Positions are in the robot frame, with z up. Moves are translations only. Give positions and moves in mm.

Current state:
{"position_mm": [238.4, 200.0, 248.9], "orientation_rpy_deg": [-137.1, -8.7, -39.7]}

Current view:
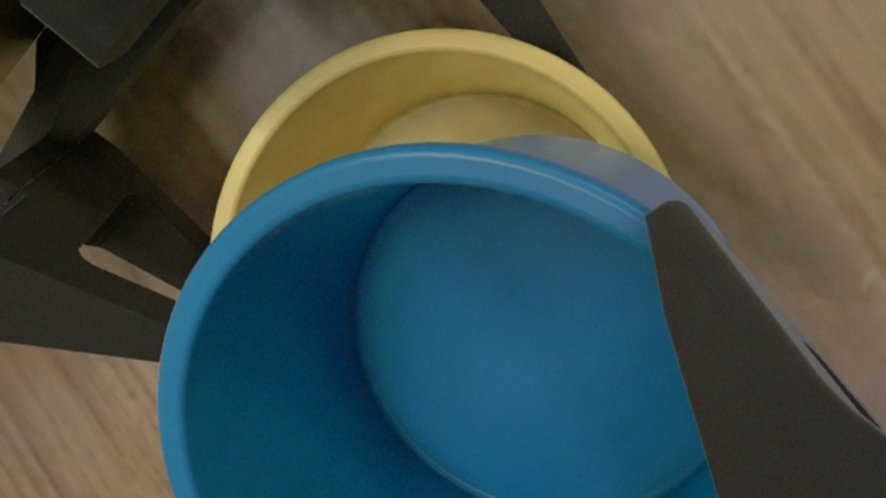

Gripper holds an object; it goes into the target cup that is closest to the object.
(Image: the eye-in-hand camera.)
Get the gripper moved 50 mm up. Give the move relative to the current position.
[0.0, 0.0, 50.0]
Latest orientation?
[-137.1, -8.7, -39.7]
